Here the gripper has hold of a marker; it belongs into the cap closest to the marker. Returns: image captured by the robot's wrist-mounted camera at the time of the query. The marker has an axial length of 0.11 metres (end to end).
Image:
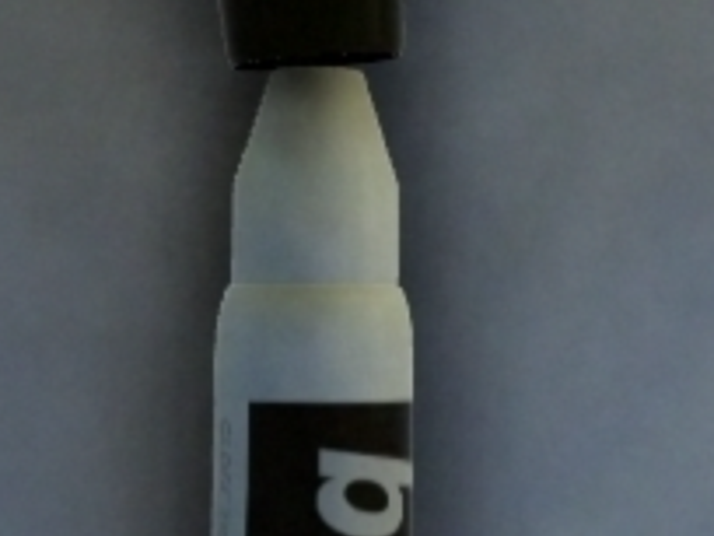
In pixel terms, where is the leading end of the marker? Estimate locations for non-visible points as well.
[317, 72]
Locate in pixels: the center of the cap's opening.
[316, 59]
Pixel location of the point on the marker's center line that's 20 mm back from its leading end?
[314, 301]
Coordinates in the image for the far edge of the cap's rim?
[316, 65]
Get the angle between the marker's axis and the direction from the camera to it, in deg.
82
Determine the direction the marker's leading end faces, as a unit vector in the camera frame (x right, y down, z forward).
[0.01, -1.00, 0.04]
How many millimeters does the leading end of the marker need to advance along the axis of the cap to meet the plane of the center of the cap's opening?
1.1 mm
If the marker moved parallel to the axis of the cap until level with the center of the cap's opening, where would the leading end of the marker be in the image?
[316, 60]
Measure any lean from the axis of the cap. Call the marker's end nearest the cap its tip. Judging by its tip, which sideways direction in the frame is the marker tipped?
Right
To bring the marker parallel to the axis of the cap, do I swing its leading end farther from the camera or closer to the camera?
closer
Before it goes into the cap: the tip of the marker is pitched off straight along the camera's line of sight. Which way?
Away from the lens
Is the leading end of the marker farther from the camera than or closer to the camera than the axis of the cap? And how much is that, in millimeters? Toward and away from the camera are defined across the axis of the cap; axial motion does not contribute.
Can't tell exactly from this view: probably between 12.0 mm closer and 4.0 mm farther. A closer look or another angle would help.
